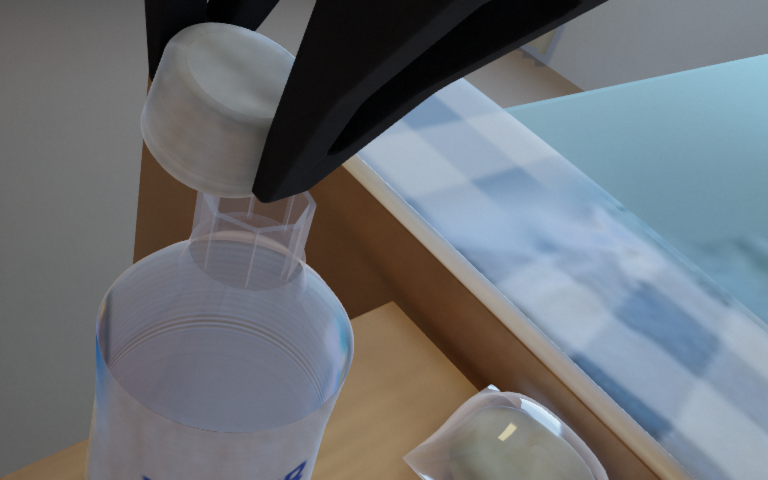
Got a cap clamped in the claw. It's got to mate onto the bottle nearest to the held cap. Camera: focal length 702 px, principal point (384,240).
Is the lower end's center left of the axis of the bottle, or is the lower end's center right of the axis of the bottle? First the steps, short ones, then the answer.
Lower end at (215,145), bottle at (258,195)
Gap along the axis ≈ 8.5 mm
Pushed straight on, it lands at (209,180)
Its miss has a component of 51.0 px left
Scale that way ≈ 5.0 px/mm
Offset = 51.0 / 5.0 = 10.2 mm
Final answer: Left
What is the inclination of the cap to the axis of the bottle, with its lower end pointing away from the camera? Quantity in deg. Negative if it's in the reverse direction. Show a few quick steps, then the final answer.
Lower end at (215,145)
10 mm back along its center line: (230,110)
If it were straight, that would be at (222,101)
The difference has a component of 4.7 px towards the camera
At about 2.72 px/mm, that's 4.7 / 2.72 = 1.7 mm
Its top leans asin(1.7 / 10) = 10° that way, so its lower end points away from the camera
Final answer: 10
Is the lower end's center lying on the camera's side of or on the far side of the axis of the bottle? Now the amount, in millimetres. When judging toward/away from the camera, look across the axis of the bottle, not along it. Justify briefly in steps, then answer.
Lower end at (215,145), bottle at (258,195)
Gap along the axis ≈ 8.5 mm
Pushed straight on, it lands at (209,180)
Its miss has a component of 5.3 px away from the camera
Scale that way ≈ 2.91 px/mm
Offset = 5.3 / 2.91 = 1.8 mm
Final answer: Far side, 1.8 mm
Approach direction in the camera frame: [-0.28, 0.74, 0.61]
